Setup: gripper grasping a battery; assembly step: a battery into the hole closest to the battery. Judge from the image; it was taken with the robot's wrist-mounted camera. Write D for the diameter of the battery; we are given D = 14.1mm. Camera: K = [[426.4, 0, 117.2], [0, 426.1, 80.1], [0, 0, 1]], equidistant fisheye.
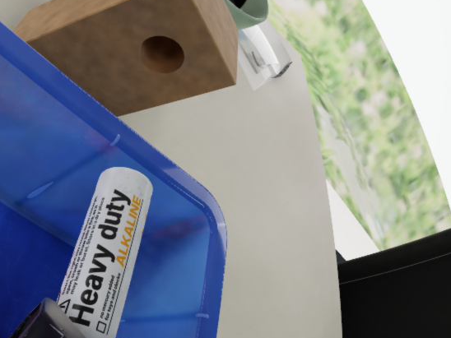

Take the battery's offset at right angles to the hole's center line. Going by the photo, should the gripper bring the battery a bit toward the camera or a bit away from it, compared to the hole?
A bit away from the camera, 5 mm.
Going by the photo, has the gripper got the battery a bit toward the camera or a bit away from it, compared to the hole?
A bit toward the camera, 5 mm.
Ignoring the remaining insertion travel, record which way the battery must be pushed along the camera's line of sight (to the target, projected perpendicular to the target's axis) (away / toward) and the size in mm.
Away, 5 mm
